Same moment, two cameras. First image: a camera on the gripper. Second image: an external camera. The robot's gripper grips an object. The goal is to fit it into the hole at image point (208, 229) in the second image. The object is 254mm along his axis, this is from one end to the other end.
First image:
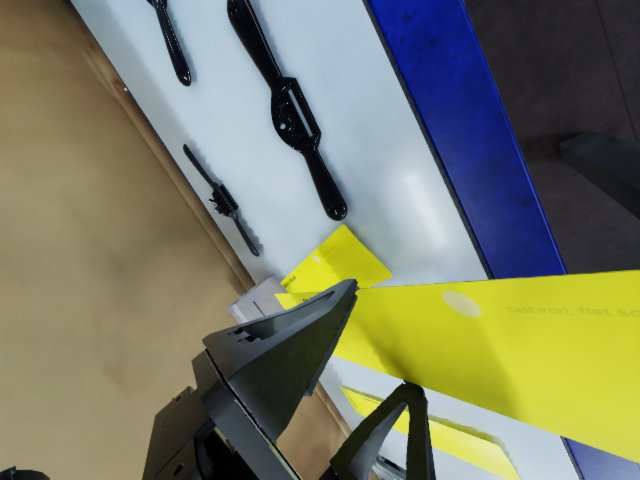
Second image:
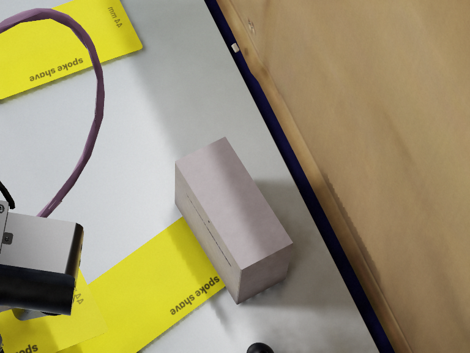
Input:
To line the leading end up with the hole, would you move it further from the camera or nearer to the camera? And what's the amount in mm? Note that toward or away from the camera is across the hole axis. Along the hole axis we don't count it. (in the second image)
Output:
Further, 19.7 mm

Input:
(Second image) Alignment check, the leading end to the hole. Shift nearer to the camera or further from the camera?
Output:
Further

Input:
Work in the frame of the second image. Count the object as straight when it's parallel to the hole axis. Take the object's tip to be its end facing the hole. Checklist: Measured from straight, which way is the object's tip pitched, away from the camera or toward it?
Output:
The tip is pitched 5° away from the camera.

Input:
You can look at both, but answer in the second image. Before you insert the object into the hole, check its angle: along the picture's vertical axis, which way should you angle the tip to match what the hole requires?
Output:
Up

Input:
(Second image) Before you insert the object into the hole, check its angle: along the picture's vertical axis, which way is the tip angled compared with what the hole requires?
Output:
Down
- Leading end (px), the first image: [292, 320]
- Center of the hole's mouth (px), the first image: [268, 320]
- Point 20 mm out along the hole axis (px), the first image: [273, 319]
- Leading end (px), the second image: [90, 291]
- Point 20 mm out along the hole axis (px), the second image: [187, 240]
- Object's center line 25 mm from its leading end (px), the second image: [61, 302]
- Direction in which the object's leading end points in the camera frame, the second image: [0.88, -0.33, 0.34]
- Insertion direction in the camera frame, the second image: [0.86, -0.43, 0.25]
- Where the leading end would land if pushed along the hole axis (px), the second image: [213, 228]
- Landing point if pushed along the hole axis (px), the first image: [256, 325]
